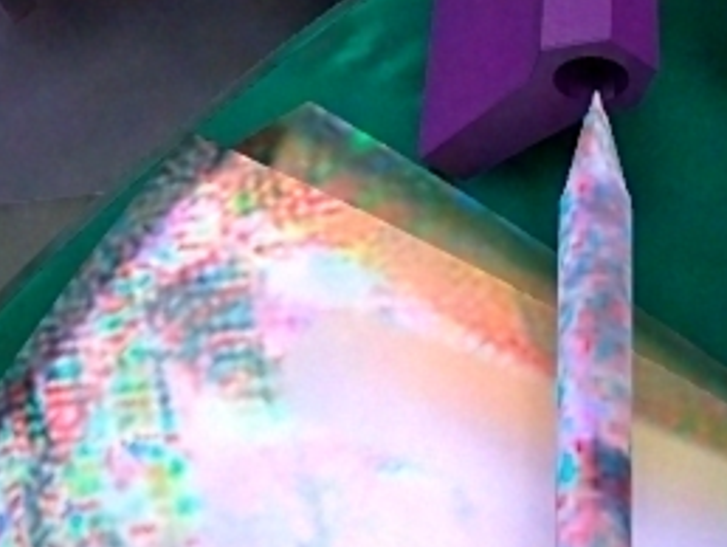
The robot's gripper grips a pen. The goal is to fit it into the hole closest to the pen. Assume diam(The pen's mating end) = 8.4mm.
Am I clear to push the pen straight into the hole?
Not yet. Swing the pen's rear end 4.0° nearer to the camera, pivoting on its leading end. Move the pen 0.7 mm to the left. Then push it straight in.
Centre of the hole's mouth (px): (591, 79)
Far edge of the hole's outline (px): (590, 102)
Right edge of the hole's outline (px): (629, 80)
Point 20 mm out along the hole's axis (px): (588, 209)
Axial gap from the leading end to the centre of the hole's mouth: 2.6 mm
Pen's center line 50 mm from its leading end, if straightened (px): (591, 466)
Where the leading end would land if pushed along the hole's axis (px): (596, 77)
